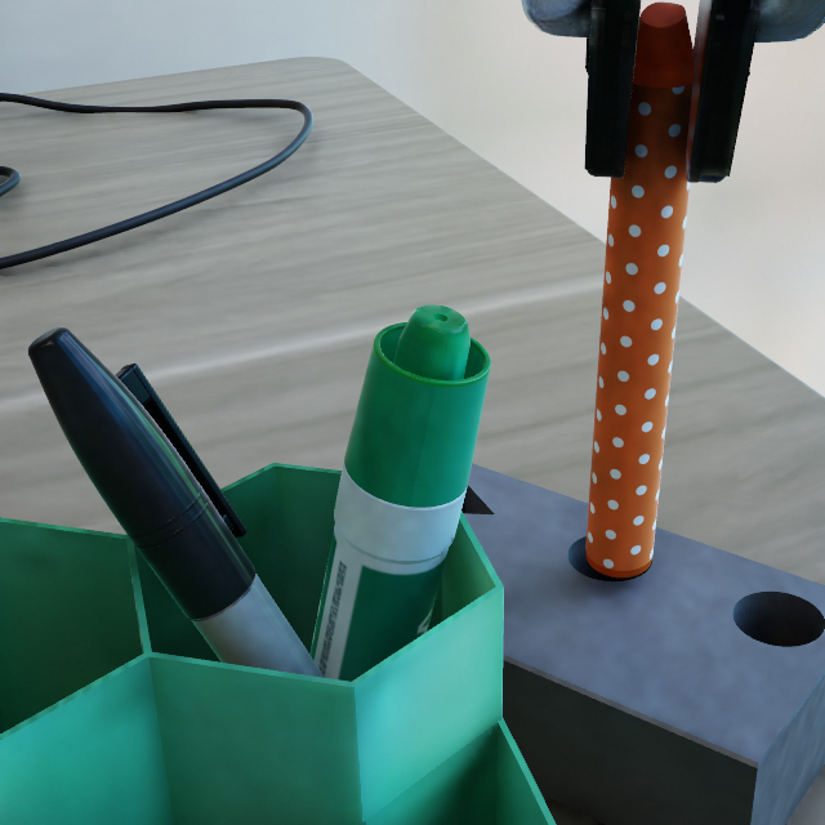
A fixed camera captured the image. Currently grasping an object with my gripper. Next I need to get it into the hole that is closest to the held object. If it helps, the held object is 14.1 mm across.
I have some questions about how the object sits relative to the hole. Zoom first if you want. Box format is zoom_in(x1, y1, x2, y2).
zoom_in(470, 340, 800, 670)
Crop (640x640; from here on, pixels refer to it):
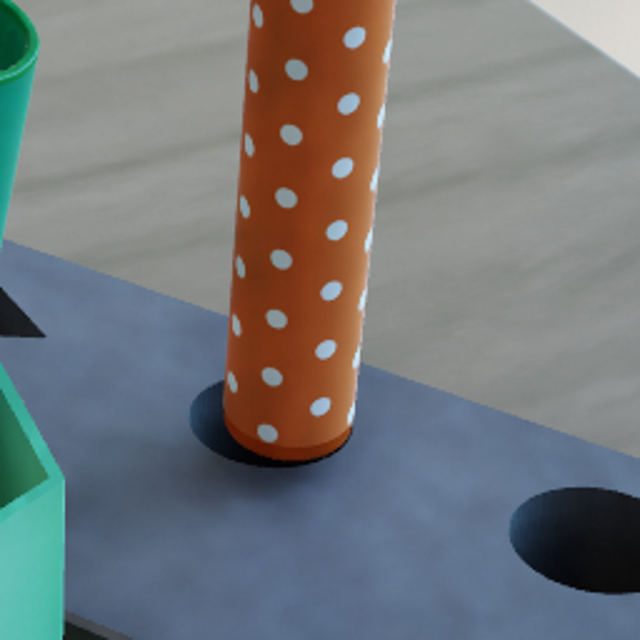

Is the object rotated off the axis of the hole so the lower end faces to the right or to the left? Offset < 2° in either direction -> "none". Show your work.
Lower end at (287, 423)
30 mm back along its center line: (306, 196)
If it were straight, that would be at (301, 186)
The difference has a component of 5.8 px to the right
At about 9.72 px/mm, that's 5.8 / 9.72 = 0.6 mm
Its rear end leans asin(0.6 / 30) = 1° that way, so its lower end points to the left
Answer: none

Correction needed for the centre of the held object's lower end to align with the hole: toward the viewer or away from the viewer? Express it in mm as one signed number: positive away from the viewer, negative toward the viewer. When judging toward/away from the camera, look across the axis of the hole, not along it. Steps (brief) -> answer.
Lower end at (287, 423), hole at (270, 419)
Gap along the axis ≈ 3.2 mm
Pushed straight in, it lands at (285, 447)
Its miss has a component of 26.3 px toward the viewer
Scale that way ≈ 5.2 px/mm
Offset = 26.3 / 5.2 = 5.1 mm
Answer: 5.1

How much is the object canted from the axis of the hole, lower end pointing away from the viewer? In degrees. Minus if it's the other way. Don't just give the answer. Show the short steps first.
If it were straight, the object would be seen about 55° from end-on
It's seen about 52° from end-on
Its rear end leans 55 - 52 = 3° toward the viewer, so its lower end points away from the viewer
Answer: 3
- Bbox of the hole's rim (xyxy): [188, 374, 353, 467]
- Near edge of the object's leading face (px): (285, 463)
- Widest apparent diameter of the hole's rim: 165 px
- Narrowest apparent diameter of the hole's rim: 93 px
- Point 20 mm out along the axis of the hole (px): (279, 267)
